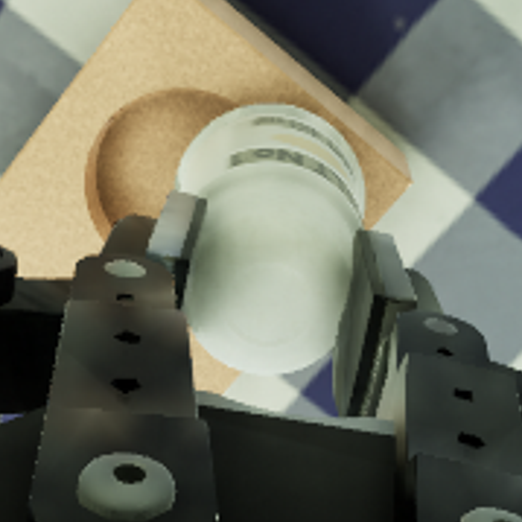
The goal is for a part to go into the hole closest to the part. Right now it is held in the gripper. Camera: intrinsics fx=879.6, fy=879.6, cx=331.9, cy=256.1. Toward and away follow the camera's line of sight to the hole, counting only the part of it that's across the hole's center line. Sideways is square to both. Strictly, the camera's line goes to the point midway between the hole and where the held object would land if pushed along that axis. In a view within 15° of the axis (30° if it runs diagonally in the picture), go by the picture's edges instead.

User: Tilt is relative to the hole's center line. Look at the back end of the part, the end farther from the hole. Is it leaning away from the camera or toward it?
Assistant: Toward it
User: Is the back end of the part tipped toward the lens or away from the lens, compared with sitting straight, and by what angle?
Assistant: Toward the lens, 2°
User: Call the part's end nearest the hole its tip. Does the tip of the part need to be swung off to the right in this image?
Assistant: Yes.
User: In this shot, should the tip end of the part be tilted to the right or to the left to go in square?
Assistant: It should be tilted to the right.
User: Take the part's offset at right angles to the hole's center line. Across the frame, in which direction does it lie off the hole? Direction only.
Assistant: right
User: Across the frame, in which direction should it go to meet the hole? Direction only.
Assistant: left
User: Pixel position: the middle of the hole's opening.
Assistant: (187, 191)
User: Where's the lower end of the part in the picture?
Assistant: (270, 197)
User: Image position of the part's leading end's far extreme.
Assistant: (228, 277)
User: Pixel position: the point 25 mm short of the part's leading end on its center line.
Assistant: (269, 226)
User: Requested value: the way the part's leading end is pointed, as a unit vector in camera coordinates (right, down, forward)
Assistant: [-0.06, -0.31, 0.95]
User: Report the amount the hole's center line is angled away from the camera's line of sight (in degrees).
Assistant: 17°
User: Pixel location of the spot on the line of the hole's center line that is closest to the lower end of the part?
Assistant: (185, 194)
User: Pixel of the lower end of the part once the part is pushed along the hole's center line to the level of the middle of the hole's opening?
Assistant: (271, 194)
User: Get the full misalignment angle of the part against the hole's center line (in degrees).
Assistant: 4°
